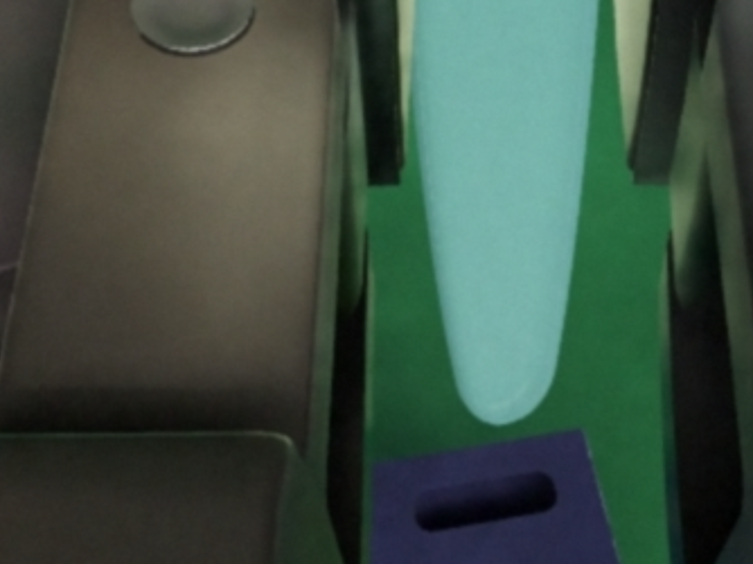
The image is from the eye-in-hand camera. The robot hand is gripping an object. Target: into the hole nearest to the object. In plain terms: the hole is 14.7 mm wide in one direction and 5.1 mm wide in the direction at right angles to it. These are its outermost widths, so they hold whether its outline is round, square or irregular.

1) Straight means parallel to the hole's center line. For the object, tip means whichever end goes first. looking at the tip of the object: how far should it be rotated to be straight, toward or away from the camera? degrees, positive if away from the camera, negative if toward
+11°
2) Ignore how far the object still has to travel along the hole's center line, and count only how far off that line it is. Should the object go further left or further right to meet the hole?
left
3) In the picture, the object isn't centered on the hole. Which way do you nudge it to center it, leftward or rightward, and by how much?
Leftward, 2 mm
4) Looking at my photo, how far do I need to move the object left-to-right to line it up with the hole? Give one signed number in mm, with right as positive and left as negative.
-2 mm
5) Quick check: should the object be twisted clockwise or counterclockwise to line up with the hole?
clockwise
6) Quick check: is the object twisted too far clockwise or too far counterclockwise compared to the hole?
counterclockwise
